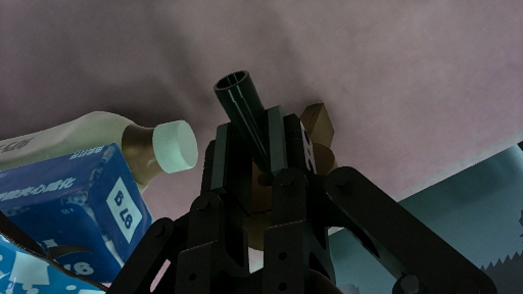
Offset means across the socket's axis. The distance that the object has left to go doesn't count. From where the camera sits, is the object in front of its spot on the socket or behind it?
in front

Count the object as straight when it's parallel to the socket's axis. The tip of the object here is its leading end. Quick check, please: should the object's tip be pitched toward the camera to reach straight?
Yes

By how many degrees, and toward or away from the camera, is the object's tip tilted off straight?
6 degrees, away from the camera.
